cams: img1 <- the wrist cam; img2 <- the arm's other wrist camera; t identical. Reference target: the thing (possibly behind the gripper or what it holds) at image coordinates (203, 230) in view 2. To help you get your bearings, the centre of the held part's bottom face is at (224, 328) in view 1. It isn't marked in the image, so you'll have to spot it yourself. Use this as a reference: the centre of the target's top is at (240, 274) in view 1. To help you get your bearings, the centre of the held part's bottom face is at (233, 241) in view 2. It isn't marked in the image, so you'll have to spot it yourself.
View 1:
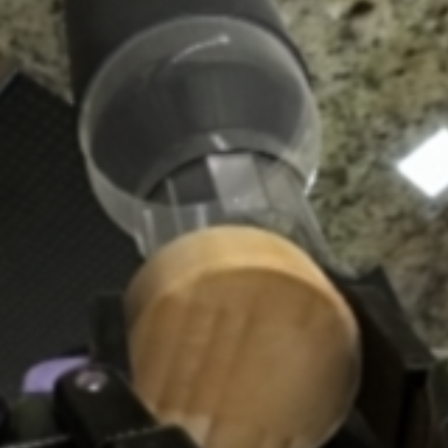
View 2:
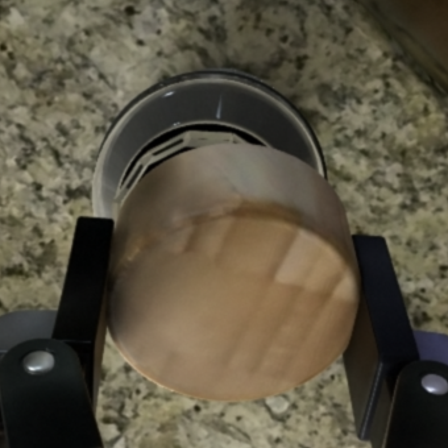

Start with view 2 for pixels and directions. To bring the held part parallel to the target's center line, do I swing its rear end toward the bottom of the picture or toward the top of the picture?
up
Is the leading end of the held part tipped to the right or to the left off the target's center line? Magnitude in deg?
1° left
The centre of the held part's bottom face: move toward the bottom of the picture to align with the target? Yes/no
yes
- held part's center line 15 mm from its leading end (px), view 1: (236, 357)
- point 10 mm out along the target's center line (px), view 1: (249, 305)
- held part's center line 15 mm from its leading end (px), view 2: (234, 287)
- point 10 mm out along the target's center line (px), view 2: (202, 240)
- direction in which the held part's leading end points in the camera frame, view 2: [-0.08, -0.54, 0.84]
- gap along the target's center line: 15.3 mm
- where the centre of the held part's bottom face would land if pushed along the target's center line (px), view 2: (233, 227)
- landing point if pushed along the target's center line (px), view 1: (212, 280)
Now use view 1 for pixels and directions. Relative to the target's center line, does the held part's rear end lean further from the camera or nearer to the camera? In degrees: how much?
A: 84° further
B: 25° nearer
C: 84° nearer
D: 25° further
B
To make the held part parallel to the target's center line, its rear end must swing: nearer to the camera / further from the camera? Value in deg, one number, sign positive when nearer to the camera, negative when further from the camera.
-25
